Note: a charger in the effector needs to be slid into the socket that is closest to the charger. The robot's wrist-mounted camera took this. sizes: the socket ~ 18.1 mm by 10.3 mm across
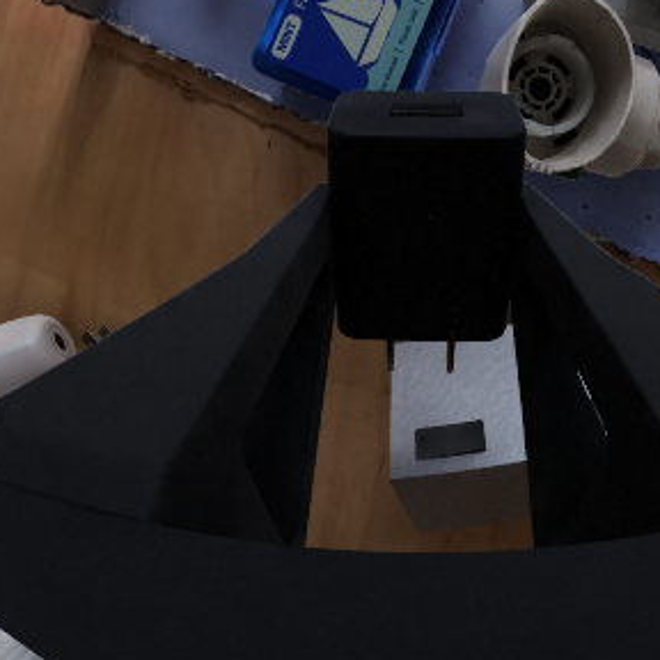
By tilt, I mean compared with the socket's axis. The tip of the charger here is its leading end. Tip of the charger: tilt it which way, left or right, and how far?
14° to the right
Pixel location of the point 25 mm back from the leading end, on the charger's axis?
(422, 274)
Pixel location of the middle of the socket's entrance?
(449, 440)
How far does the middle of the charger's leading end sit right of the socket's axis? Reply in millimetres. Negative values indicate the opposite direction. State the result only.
-1
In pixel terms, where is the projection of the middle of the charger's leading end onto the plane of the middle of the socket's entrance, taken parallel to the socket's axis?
(448, 445)
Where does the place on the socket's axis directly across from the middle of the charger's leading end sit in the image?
(421, 358)
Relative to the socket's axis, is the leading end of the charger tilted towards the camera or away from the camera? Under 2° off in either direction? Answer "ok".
towards
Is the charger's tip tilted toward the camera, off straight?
Yes.
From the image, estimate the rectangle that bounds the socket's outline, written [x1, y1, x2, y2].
[414, 419, 486, 461]
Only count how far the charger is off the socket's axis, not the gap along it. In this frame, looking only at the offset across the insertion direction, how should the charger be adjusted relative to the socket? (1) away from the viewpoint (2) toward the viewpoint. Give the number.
1
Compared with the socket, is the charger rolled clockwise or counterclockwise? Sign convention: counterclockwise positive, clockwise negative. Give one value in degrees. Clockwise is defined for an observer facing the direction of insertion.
-2
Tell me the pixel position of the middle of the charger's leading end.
(420, 364)
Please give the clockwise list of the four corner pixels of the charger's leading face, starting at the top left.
(388, 353), (452, 354), (453, 374), (386, 373)
